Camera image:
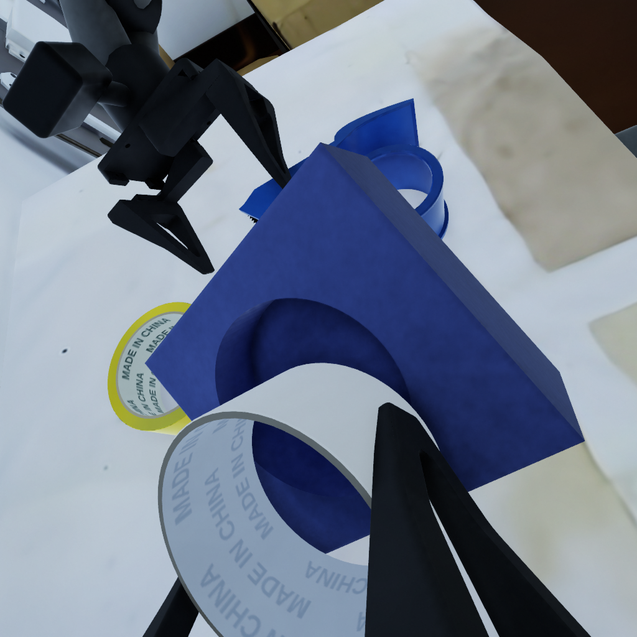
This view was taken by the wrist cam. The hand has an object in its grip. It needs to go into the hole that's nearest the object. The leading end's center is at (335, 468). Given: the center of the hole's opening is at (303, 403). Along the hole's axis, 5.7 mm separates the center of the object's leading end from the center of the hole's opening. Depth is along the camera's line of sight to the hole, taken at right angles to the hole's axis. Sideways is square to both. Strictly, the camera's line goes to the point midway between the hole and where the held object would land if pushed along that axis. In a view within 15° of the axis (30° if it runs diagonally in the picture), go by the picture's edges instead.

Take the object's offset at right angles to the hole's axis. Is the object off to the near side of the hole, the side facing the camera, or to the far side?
far
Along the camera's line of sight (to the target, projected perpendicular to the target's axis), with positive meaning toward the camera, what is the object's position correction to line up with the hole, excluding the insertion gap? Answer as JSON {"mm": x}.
{"mm": 9.9}
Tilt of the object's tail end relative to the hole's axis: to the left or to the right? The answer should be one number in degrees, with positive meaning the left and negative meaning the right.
6
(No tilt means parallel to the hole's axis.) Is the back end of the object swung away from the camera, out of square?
No
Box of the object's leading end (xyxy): [247, 362, 448, 571]
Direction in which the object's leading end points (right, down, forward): [0.46, -0.16, 0.87]
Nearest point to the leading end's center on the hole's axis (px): (296, 410)
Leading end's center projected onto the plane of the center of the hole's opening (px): (340, 459)
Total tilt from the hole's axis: 7 degrees
